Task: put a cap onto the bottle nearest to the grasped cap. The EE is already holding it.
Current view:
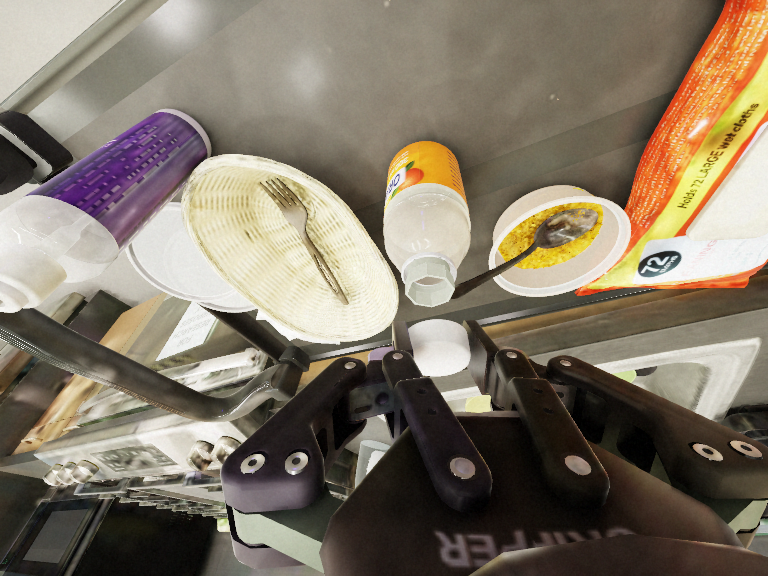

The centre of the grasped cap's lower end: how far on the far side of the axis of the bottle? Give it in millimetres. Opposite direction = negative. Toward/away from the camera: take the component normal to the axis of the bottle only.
5.6

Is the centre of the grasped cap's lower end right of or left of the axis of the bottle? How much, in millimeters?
Right, 0.8 mm

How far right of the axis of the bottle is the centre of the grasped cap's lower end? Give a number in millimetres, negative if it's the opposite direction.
0.8

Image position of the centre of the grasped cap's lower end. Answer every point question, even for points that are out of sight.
(435,338)

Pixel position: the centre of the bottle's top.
(429,292)

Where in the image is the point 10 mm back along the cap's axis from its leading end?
(436,354)

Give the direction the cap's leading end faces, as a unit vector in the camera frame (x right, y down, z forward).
[0.04, -0.73, 0.68]

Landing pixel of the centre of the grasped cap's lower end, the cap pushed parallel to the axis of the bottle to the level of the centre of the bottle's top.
(431,298)

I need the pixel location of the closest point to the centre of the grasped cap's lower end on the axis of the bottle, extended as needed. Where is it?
(433,332)
